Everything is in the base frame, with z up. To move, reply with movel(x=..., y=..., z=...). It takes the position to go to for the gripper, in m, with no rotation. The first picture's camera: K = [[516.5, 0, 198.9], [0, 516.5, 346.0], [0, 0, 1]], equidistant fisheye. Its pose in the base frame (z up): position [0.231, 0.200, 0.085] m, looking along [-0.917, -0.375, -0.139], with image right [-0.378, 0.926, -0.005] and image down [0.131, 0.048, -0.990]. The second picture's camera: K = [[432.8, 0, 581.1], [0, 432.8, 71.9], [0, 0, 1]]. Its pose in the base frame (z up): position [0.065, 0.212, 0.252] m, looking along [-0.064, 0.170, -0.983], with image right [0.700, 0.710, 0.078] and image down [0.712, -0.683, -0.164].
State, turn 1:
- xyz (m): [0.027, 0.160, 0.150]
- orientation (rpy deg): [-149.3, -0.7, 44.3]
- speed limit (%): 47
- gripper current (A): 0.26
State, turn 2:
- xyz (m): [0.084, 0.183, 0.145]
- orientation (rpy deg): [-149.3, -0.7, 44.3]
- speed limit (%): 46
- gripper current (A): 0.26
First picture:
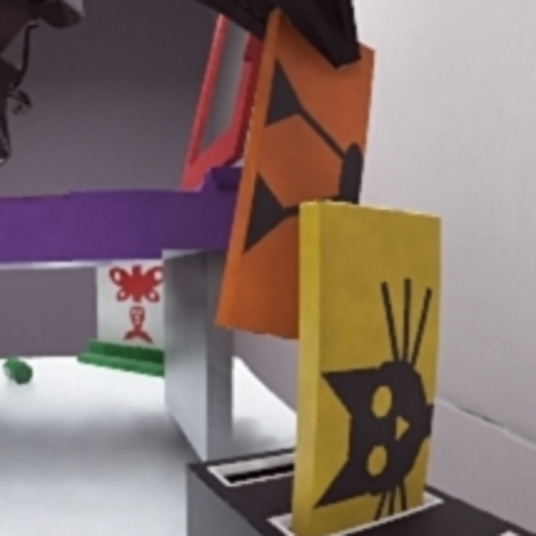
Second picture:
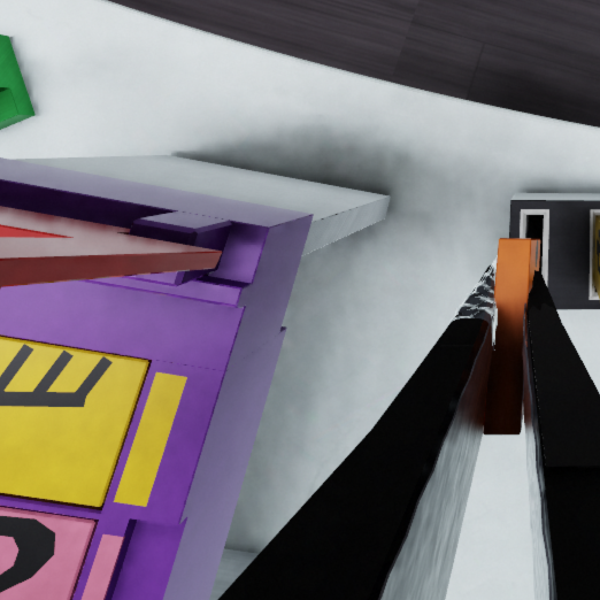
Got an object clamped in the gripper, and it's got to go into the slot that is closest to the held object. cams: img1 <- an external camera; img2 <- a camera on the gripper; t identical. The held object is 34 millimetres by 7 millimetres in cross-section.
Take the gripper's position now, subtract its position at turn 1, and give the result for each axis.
[0.057, 0.023, -0.005]

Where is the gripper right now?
[0.084, 0.183, 0.145]
